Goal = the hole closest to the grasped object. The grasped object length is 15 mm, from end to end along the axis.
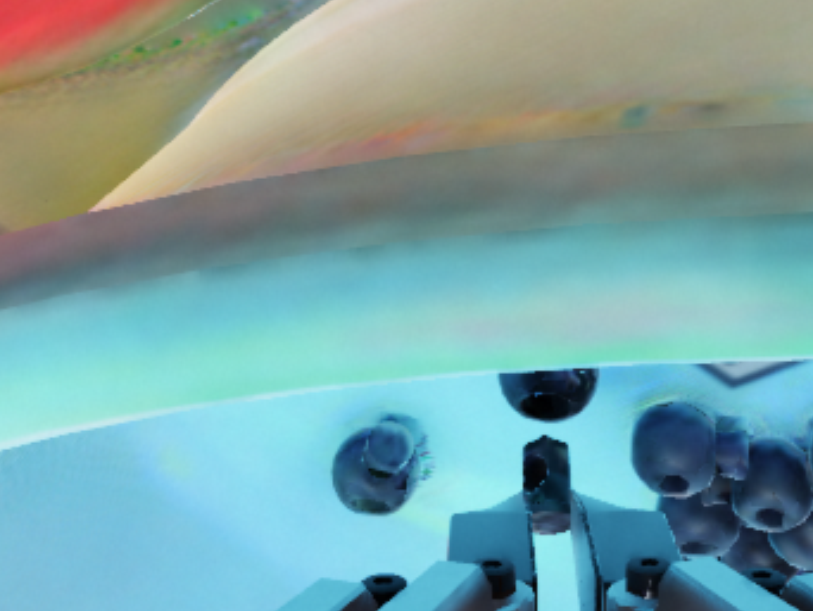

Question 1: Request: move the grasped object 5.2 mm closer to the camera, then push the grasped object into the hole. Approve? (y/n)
No. Swing the grasped object's rear end 5° left, pivoting on its leading end. Then make that move, and guide it straight in.
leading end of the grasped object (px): [545, 438]
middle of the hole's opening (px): [546, 406]
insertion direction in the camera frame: [0.07, -0.73, 0.68]
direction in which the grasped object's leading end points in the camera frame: [-0.02, -0.73, 0.68]
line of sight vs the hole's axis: 62°
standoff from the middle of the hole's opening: 3.2 mm
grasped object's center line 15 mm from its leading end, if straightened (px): [539, 521]
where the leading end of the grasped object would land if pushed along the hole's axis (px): [546, 421]
